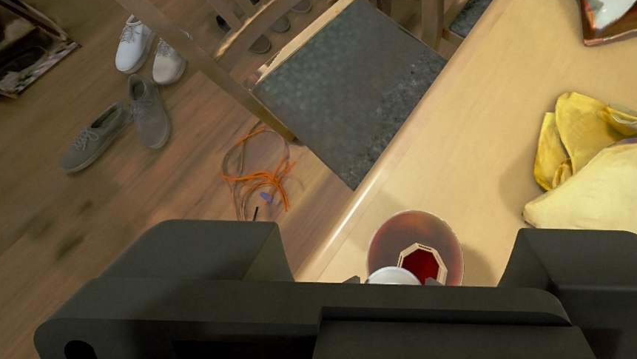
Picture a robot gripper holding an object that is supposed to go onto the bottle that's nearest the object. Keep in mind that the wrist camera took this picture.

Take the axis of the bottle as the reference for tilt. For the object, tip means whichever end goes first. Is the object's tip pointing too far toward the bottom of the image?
No

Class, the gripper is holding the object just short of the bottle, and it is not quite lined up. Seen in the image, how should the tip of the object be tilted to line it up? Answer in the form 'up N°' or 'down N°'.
down 8°

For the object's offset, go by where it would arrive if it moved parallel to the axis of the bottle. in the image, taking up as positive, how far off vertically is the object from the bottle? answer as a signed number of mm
-11.6 mm

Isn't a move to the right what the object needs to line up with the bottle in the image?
Yes

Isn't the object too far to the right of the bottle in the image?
No

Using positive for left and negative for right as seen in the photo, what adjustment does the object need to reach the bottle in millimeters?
-14.7 mm
